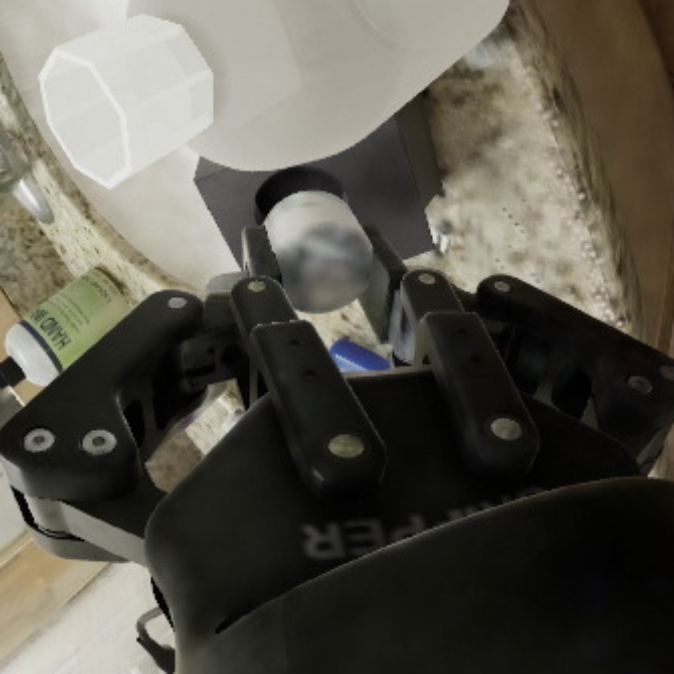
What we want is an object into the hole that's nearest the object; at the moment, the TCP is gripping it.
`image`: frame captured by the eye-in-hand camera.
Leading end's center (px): (309, 235)
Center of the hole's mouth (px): (300, 209)
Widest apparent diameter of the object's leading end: 97 px
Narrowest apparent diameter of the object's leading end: 85 px
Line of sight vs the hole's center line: 30°
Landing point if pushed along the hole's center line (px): (305, 204)

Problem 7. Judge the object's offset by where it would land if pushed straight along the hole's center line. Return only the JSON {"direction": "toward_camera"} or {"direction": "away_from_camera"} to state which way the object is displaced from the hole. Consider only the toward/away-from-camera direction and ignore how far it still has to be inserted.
{"direction": "toward_camera"}
